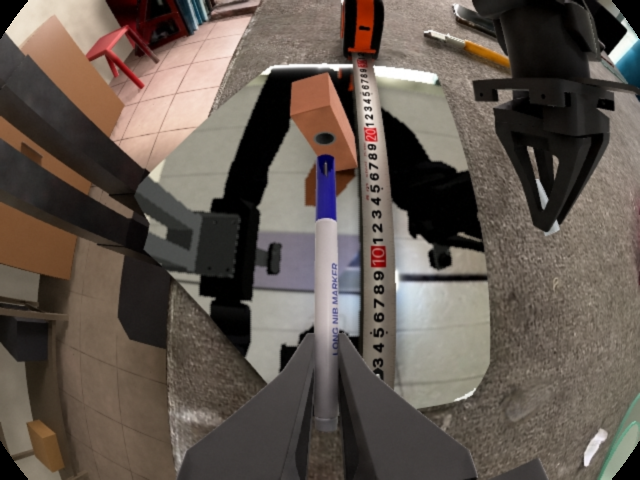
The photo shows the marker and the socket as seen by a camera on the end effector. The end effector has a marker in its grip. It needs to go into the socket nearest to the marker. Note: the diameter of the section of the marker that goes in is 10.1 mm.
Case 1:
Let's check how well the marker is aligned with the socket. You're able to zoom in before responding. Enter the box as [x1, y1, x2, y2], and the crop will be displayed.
[270, 110, 390, 230]
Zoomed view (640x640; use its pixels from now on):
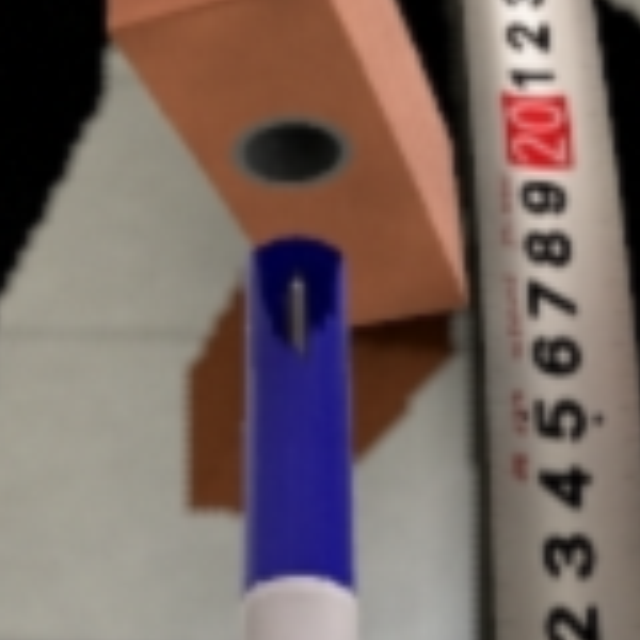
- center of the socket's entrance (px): x=292, y=153
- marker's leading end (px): x=296, y=265
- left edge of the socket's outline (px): x=242, y=155
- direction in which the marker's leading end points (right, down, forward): [0.00, -0.93, 0.36]
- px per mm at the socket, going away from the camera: 5.3
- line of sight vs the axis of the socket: 53 degrees
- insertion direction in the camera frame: [-0.02, -0.97, 0.26]
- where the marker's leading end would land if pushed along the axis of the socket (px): x=290, y=132
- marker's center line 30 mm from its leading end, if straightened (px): x=306, y=534
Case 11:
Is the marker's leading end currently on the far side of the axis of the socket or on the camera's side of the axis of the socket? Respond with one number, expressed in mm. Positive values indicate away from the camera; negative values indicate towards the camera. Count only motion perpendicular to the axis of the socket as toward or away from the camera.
-3.9
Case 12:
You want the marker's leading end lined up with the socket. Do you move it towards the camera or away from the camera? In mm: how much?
away, 3.9 mm
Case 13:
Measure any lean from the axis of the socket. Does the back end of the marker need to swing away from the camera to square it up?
Yes
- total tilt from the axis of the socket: 7 degrees
